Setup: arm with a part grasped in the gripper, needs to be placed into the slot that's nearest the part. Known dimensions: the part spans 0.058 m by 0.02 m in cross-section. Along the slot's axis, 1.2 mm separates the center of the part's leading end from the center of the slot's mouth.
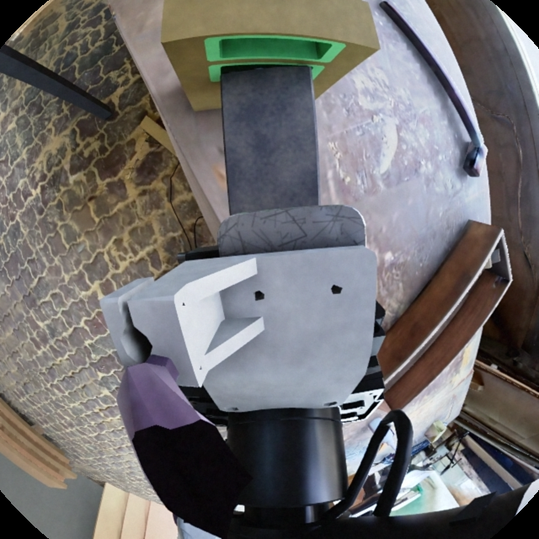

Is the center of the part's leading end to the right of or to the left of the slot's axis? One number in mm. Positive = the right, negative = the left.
-0.1
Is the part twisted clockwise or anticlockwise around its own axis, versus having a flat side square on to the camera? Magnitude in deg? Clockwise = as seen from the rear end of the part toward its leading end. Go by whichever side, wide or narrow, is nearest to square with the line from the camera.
Anticlockwise, 3.5°
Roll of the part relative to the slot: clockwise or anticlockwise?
Anticlockwise
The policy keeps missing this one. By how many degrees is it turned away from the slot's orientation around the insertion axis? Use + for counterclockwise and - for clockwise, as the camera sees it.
13.8°
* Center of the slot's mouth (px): [266, 71]
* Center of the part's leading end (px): [266, 72]
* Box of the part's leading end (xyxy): [219, 64, 311, 83]
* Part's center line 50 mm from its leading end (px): [270, 140]
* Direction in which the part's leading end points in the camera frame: [-0.06, -0.93, -0.36]
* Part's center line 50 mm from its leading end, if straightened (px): [271, 140]
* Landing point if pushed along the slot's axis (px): [265, 71]
